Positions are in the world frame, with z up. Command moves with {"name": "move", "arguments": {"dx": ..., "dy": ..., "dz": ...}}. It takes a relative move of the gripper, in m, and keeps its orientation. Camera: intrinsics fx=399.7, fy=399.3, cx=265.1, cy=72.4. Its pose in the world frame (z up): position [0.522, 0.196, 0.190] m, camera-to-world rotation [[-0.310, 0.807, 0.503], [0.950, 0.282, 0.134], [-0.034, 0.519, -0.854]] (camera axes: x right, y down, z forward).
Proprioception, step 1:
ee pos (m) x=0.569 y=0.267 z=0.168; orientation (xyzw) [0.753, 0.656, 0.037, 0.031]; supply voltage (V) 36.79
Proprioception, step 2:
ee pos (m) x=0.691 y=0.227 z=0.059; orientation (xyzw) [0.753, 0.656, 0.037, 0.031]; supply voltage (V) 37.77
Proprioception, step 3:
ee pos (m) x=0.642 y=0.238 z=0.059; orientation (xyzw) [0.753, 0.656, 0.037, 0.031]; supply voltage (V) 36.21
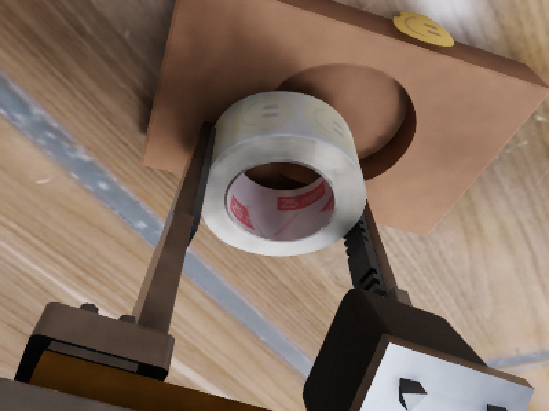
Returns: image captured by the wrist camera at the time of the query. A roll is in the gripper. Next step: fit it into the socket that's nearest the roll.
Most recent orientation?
[0.753, 0.656, 0.037, 0.031]
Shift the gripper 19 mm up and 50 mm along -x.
{"name": "move", "arguments": {"dx": -0.050, "dy": 0.000, "dz": 0.019}}
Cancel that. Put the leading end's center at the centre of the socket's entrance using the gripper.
{"name": "move", "arguments": {"dx": -0.018, "dy": 0.020, "dz": -0.002}}
